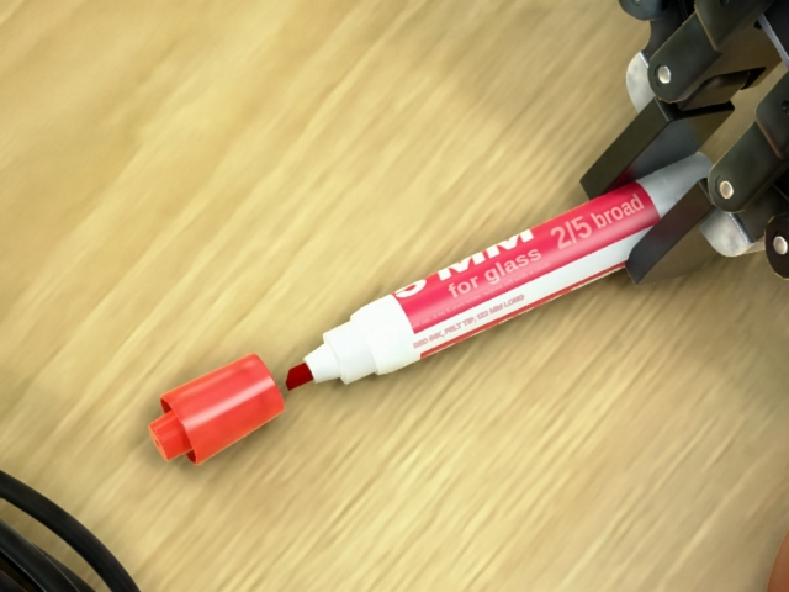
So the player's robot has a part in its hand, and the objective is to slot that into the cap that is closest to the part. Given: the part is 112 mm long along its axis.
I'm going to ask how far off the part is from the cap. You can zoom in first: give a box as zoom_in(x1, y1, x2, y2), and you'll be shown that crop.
zoom_in(230, 250, 430, 450)
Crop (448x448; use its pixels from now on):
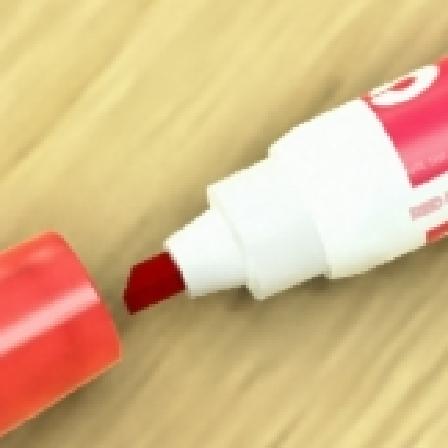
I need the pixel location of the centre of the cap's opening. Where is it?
[85, 295]
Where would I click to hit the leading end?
[122, 300]
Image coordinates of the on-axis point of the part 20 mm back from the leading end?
[298, 219]
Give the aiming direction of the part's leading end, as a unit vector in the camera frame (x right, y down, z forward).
[-0.90, 0.41, -0.17]
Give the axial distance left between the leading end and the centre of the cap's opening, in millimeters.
3
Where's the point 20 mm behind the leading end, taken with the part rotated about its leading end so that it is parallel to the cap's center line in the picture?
[290, 207]
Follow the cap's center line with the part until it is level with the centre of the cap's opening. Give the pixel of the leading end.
[93, 315]
